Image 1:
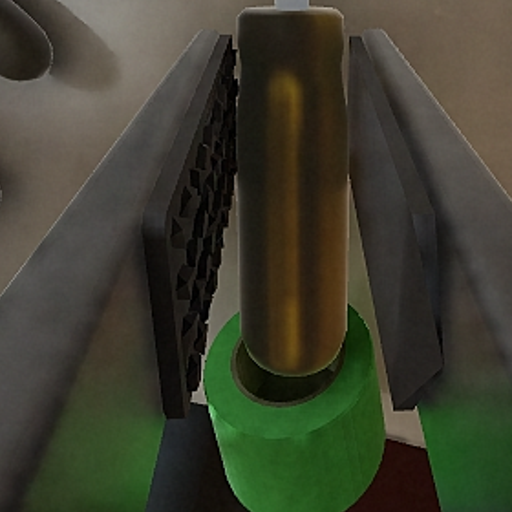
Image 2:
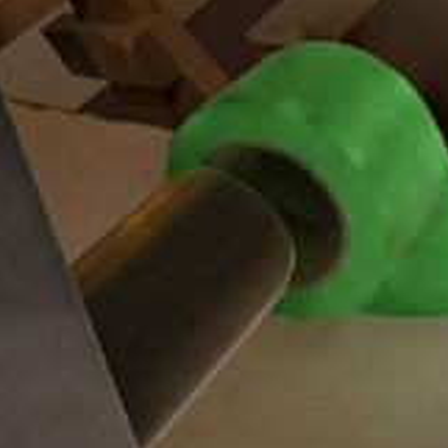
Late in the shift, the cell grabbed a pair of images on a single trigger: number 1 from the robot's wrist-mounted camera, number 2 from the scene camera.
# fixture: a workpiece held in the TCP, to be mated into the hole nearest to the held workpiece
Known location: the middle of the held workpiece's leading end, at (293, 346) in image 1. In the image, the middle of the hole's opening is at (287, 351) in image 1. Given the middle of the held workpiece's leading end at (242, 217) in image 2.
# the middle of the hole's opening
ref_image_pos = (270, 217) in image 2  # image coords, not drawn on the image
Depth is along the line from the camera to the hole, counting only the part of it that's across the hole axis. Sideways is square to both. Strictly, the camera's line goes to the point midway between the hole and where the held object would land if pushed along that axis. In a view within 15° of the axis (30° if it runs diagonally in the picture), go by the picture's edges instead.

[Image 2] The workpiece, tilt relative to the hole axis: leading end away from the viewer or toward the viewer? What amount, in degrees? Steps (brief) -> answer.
Leading end at (242, 217)
10 mm back along its center line: (193, 267)
If it were straight, that would be at (198, 261)
The difference has a component of 9.7 px away from the viewer
At about 5.36 px/mm, that's 9.7 / 5.36 = 1.8 mm
Its back end leans asin(1.8 / 10) = 10° that way, so its leading end points toward the viewer
=> toward, 10°
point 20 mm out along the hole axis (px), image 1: (270, 267)
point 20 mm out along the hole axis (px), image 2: (182, 309)
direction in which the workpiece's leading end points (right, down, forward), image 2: [0.51, -0.57, 0.65]
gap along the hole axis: 3.2 mm
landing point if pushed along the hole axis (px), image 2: (255, 205)
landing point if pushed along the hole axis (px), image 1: (296, 359)
